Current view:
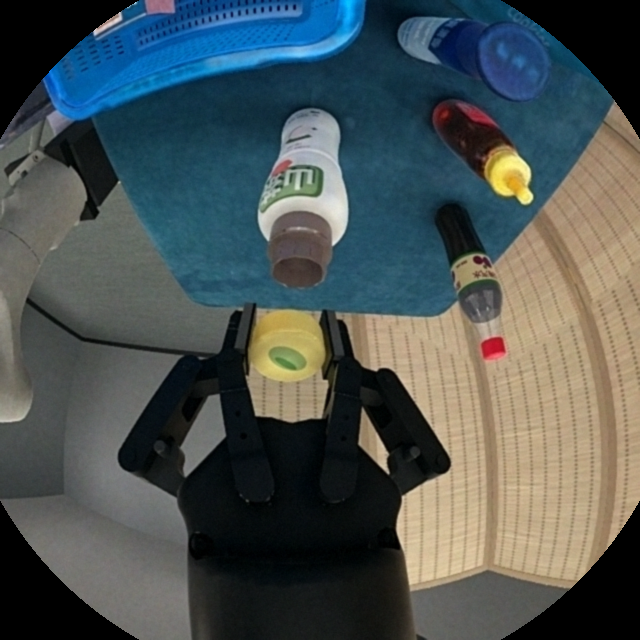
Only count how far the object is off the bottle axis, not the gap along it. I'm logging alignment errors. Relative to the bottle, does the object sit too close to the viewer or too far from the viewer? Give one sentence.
It sits too far from the viewer.
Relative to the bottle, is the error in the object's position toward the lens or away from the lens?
Away from the lens
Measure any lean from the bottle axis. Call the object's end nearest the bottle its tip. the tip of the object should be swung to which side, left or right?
right
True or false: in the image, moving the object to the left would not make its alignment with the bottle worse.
False
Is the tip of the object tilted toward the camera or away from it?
away
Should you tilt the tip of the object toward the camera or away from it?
toward
